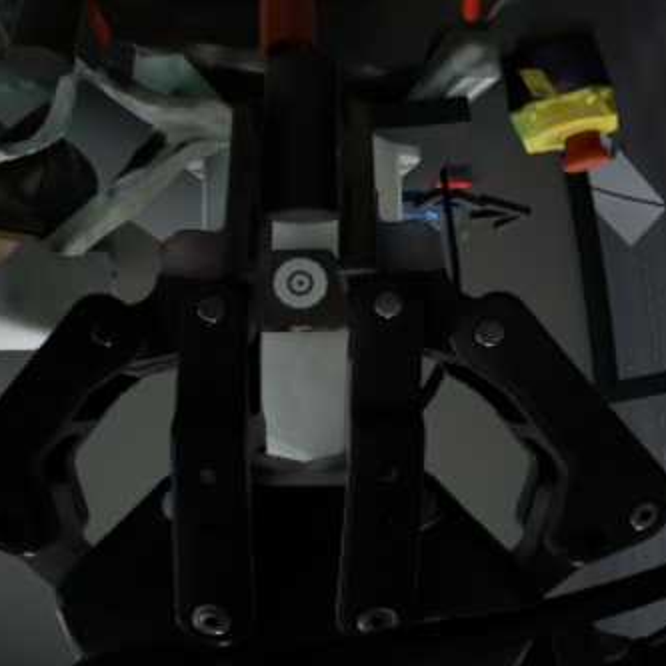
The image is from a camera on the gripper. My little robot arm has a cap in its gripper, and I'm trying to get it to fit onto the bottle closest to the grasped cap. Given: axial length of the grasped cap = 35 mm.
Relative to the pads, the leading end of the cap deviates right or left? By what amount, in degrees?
0°
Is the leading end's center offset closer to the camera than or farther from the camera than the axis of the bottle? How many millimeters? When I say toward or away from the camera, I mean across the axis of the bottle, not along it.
farther, 3.2 mm
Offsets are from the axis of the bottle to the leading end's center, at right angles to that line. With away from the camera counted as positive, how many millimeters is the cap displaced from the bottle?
3.2 mm
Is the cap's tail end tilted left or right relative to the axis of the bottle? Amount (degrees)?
left, 1°
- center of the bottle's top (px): (288, 51)
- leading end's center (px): (302, 66)
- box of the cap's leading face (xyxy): [265, 50, 339, 81]
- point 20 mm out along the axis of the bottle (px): (289, 135)
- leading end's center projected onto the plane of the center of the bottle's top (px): (302, 56)
